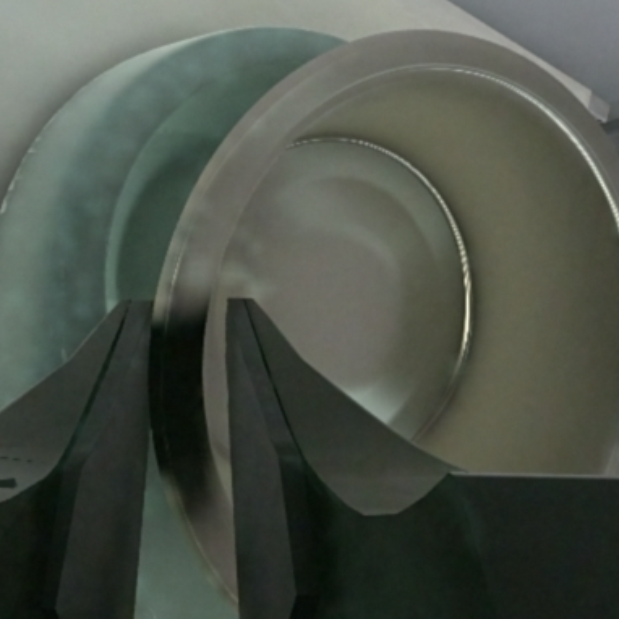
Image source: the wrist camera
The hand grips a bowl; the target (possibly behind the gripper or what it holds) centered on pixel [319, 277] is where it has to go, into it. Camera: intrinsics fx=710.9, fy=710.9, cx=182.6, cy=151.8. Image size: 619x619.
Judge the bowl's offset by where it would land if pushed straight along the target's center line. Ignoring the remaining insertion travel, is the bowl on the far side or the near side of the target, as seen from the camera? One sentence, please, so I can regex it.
It is on the near side.
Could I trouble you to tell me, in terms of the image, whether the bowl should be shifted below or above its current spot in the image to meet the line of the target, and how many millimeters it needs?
Above, 8.6 mm
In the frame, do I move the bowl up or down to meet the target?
up
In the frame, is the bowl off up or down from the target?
down
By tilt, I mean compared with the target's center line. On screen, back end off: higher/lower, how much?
Lower, 7°
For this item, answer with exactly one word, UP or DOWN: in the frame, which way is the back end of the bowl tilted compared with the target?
DOWN
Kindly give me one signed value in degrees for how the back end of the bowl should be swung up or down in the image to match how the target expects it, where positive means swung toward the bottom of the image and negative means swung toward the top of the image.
-7°
